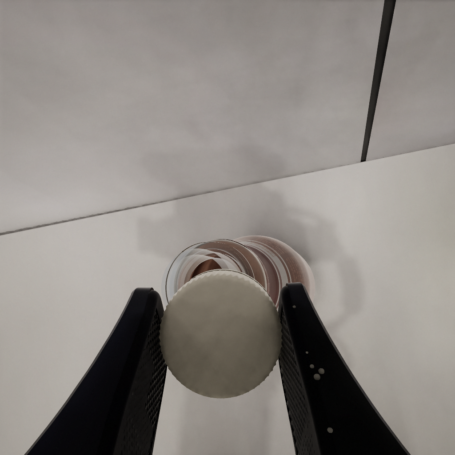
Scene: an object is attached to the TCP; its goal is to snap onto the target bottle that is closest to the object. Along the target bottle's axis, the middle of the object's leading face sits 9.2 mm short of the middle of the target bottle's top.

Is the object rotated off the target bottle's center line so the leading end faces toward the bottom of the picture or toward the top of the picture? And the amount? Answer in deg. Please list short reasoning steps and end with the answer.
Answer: Leading end at [222, 323]
10 mm back along its center line: [221, 331]
If it were straight, that would be at [211, 327]
The difference has a component of 5.8 px toward the bottom of the picture
At about 3.9 px/mm, that's 5.8 / 3.9 = 1.5 mm
Its back end leans asin(1.5 / 10) = 9° that way, so its leading end points toward the top of the picture
So: 9° up
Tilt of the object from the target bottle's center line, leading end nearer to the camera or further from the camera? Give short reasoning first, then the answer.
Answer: Leading end at [222, 323]
10 mm back along its center line: [221, 331]
If it were straight, that would be at [211, 327]
The difference has a component of 8.8 px nearer to the camera
At about 3.58 px/mm, that's 8.8 / 3.58 = 2.5 mm
Its back end leans asin(2.5 / 10) = 14° that way, so its leading end points further from the camera
So: further
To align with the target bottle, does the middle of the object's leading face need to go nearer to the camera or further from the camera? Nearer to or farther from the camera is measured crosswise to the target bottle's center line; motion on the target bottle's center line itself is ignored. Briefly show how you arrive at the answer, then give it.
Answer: Leading end at [222, 323], target bottle at [196, 286]
Gap along the axis ≈ 9.2 mm
Pushed straight on, it lands at [231, 320]
Its miss has a component of 31.0 px nearer to the camera
Scale that way ≈ 2.95 px/mm
Offset = 31.0 / 2.95 = 10.5 mm
So: further
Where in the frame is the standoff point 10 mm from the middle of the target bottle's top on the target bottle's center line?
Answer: [183, 286]
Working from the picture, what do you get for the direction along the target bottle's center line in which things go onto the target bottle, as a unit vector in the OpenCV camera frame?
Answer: [0.29, 0.15, 0.95]
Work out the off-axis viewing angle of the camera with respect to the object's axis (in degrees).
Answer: 12
